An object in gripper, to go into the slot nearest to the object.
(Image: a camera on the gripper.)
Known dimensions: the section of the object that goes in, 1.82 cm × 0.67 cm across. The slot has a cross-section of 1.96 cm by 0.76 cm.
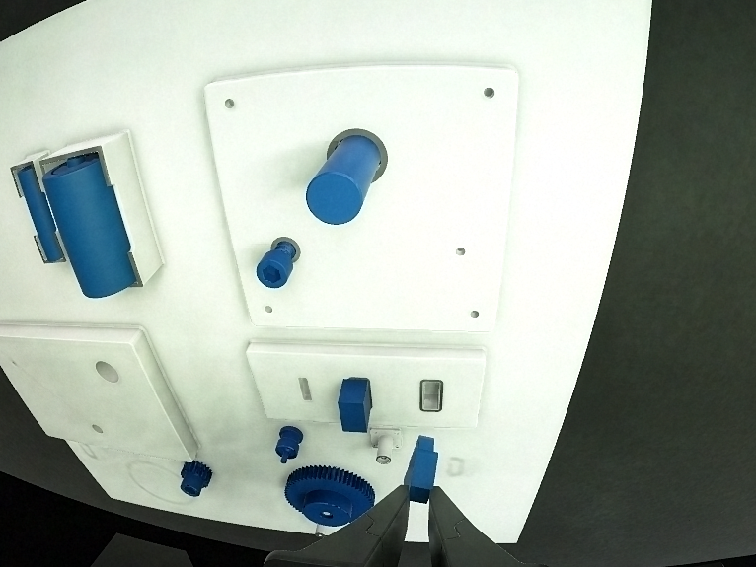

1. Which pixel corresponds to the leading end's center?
(421, 450)
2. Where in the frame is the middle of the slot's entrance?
(431, 396)
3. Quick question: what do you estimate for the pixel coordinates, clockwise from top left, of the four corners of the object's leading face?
(419, 434), (434, 438), (423, 465), (409, 462)
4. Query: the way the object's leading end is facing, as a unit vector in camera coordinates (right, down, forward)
[0.06, -0.51, 0.86]
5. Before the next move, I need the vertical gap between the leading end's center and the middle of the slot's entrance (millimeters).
34
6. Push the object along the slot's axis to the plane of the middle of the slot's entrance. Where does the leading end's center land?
(424, 396)
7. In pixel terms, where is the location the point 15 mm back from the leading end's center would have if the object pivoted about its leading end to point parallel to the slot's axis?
(419, 478)
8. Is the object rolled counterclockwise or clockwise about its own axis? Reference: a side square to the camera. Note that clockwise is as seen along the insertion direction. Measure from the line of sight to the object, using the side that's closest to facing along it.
Clockwise
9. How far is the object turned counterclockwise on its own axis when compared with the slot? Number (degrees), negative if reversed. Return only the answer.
-14.3
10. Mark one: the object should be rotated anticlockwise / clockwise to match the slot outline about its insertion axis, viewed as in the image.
anticlockwise
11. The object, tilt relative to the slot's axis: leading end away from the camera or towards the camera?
Away
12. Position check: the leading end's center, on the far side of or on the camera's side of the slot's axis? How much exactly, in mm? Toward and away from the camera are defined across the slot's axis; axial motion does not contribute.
0 mm
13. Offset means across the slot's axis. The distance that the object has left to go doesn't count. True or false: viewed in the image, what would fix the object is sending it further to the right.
True
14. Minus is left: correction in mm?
4 mm
